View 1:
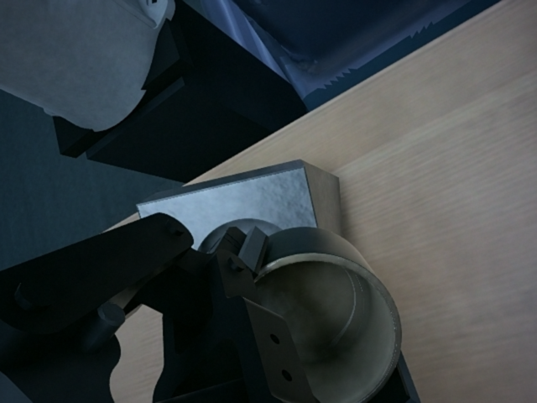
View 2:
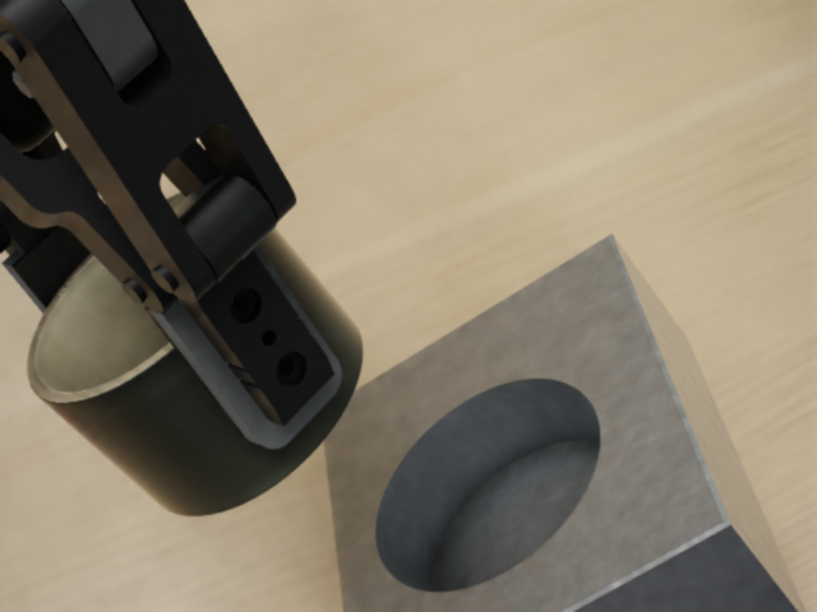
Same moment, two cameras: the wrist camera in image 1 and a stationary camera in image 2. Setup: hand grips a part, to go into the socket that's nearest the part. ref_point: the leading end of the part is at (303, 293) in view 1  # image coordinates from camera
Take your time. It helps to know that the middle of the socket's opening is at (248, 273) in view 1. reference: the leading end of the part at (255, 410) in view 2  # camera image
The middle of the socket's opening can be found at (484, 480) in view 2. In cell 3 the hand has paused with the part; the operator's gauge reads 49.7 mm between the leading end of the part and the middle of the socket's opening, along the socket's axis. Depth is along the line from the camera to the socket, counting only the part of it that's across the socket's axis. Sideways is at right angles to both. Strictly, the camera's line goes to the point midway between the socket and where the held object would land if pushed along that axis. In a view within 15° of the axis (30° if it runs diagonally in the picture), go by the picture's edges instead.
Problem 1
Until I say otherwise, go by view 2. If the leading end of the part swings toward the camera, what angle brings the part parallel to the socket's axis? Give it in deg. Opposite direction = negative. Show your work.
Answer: If it were straight, the part would be seen about 59° from end-on
It's seen about 59° from end-on
Its rear end leans 59 - 59 = 0°
=> 0
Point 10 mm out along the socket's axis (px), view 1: (247, 280)
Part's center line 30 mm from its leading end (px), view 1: (309, 327)
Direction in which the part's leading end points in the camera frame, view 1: [0.01, -0.17, 0.98]
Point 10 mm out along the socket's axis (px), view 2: (460, 453)
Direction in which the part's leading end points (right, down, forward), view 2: [0.55, 0.65, 0.53]
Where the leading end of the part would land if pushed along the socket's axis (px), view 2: (388, 547)
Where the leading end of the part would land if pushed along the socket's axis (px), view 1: (296, 256)
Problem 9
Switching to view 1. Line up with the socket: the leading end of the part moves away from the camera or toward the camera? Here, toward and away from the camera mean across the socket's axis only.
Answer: Away
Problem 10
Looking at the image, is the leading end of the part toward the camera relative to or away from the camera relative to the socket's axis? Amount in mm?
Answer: Toward, 9.4 mm
